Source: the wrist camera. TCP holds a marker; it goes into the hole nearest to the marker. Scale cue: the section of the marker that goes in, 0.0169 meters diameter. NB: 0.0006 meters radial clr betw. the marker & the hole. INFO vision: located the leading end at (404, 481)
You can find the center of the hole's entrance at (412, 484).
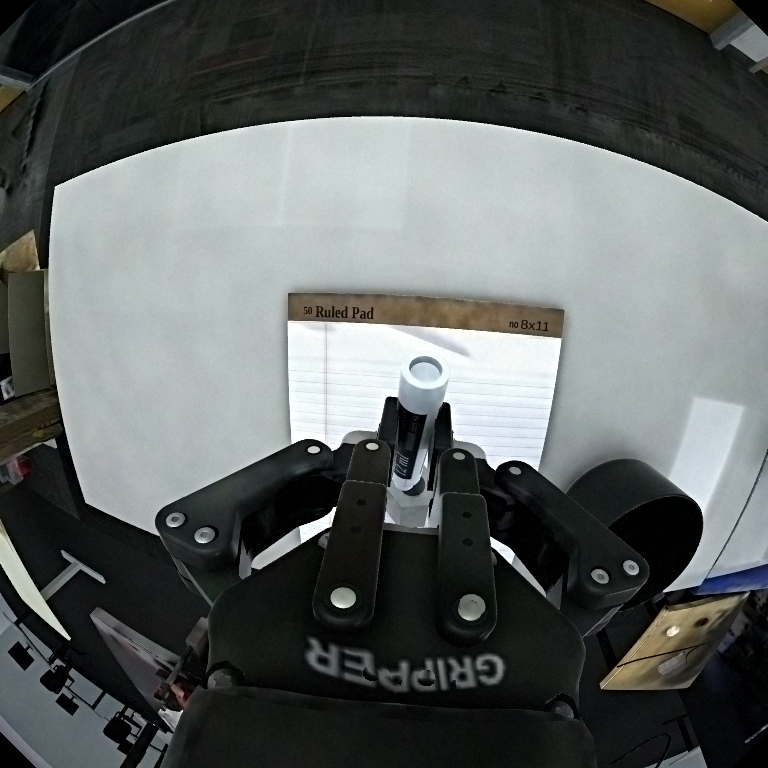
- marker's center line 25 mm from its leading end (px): (407, 464)
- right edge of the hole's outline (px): (425, 485)
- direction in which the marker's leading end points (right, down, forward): [-0.02, 0.61, 0.80]
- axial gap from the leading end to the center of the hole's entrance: 34 mm
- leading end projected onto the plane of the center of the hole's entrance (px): (402, 505)
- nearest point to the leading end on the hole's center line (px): (415, 459)
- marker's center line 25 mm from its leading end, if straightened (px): (405, 459)
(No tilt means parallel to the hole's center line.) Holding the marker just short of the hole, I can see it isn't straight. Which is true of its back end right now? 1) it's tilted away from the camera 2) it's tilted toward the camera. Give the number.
2
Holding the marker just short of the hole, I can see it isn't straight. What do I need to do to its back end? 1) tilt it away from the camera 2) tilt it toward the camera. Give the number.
1
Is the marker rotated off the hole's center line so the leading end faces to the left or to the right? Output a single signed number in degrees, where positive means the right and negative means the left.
-3
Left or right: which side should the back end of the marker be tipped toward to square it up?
Left
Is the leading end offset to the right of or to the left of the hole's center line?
left
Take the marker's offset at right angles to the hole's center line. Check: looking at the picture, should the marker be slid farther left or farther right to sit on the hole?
Farther right
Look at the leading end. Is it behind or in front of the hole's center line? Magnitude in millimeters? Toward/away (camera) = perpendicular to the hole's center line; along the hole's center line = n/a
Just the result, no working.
16 mm in front
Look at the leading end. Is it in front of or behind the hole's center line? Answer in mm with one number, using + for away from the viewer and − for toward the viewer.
-16
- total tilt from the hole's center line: 7 deg
